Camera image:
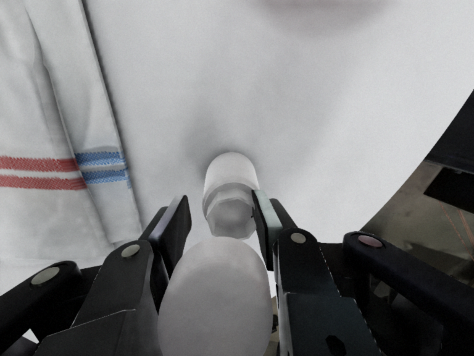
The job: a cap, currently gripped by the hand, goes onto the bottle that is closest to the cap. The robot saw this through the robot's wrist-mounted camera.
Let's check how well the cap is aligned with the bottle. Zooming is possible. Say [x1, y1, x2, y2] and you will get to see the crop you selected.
[70, 106, 320, 356]
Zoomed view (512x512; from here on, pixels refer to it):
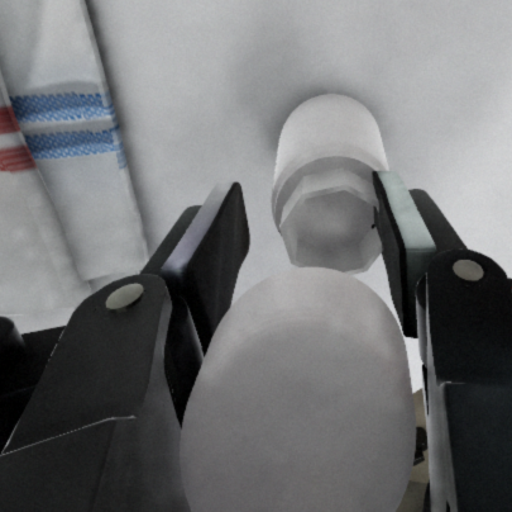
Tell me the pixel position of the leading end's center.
x=307, y=376
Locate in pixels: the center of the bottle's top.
x=335, y=234
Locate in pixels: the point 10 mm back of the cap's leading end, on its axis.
x=302, y=422
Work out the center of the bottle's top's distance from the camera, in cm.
8.9 cm
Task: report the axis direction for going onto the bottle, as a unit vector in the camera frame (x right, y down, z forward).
[-0.07, -0.33, 0.94]
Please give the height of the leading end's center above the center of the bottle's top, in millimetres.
34.3 mm
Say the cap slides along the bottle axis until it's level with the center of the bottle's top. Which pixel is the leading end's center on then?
x=311, y=245
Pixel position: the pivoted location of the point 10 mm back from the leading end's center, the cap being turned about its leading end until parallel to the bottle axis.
x=304, y=449
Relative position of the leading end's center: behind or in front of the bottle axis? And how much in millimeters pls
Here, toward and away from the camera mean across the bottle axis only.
Behind, 2.9 mm
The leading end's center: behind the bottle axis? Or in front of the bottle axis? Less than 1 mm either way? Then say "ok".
Behind
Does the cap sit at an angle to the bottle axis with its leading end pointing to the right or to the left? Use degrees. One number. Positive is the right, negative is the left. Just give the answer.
+1
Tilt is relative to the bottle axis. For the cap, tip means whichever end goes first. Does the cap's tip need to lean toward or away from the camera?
It needs to lean toward the camera.
